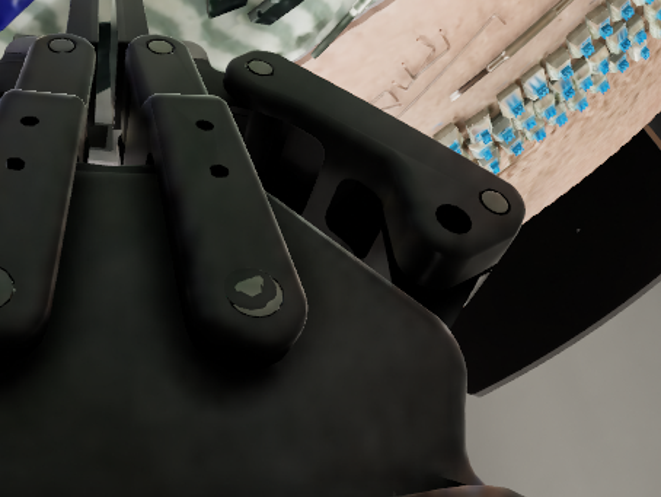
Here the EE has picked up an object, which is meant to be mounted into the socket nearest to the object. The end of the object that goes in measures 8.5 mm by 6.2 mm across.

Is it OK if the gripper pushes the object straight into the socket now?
No. Roll the object 26° clockwise, as seen from its back end. Then push it straight in.

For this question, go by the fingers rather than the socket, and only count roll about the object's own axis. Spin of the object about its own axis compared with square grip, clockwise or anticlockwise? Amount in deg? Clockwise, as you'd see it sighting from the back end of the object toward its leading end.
Anticlockwise, 24°

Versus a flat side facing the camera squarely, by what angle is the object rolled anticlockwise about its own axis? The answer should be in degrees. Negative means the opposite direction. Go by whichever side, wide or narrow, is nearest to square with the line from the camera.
27
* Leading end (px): (95, 88)
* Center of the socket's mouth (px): (89, 135)
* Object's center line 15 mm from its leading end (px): (100, 45)
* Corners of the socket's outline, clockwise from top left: (70, 122), (109, 125), (108, 148), (67, 144)
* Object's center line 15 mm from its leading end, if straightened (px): (101, 45)
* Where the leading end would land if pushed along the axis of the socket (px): (90, 135)
